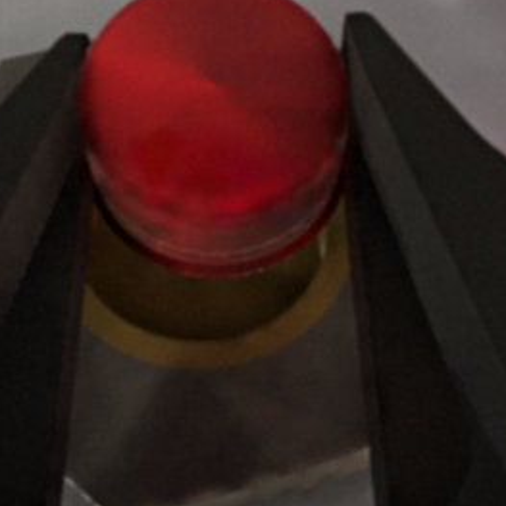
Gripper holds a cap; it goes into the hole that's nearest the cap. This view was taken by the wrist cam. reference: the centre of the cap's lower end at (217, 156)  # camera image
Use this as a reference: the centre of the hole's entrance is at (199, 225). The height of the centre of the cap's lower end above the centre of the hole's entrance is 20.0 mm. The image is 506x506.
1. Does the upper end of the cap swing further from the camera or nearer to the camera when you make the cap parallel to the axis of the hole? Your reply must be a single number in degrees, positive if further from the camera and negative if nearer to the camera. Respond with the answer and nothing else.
9
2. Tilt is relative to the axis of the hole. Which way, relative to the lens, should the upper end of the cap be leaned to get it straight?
Away from the lens
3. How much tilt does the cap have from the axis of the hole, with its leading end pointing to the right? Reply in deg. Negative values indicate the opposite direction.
0
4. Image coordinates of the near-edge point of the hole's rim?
(208, 340)
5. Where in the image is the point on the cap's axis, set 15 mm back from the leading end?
(214, 108)
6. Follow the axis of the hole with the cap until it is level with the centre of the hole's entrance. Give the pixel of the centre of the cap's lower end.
(221, 224)
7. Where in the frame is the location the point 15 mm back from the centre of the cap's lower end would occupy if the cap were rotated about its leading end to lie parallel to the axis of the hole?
(213, 90)
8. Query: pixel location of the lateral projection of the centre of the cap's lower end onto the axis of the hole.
(192, 157)
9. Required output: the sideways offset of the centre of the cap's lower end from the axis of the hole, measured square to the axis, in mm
3.1
